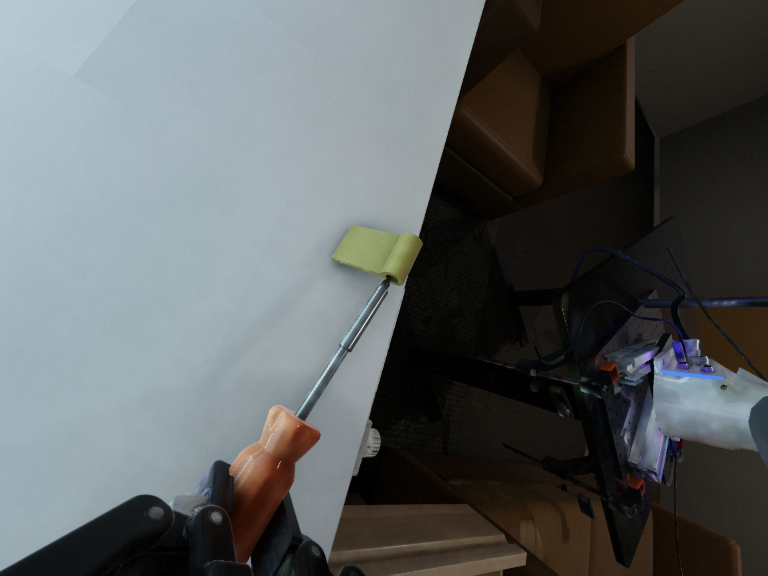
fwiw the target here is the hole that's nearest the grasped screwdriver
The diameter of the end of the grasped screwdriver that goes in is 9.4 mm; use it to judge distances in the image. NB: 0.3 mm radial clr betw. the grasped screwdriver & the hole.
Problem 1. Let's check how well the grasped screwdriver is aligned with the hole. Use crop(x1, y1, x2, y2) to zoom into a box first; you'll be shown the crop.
crop(340, 250, 440, 350)
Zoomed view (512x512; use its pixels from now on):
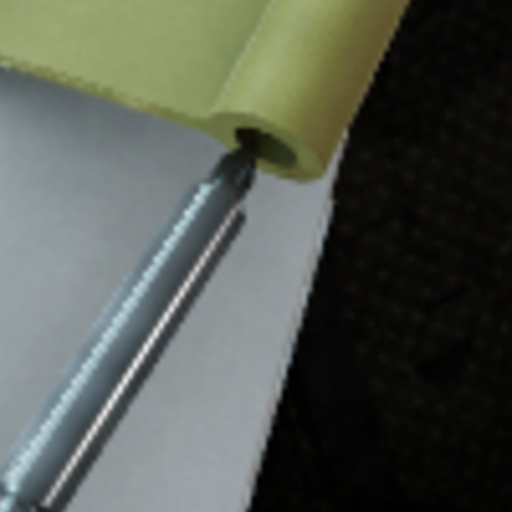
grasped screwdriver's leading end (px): [255, 142]
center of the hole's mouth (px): [266, 147]
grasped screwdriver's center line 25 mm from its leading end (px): [165, 282]
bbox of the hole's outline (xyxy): [233, 126, 298, 167]
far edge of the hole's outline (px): [259, 159]
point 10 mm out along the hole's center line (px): [235, 207]
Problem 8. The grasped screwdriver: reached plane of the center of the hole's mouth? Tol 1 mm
yes
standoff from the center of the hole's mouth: 0.2 mm
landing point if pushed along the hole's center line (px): [256, 141]
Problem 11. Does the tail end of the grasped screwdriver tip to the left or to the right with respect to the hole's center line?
left
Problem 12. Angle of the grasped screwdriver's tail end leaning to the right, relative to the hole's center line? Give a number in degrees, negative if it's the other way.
-5
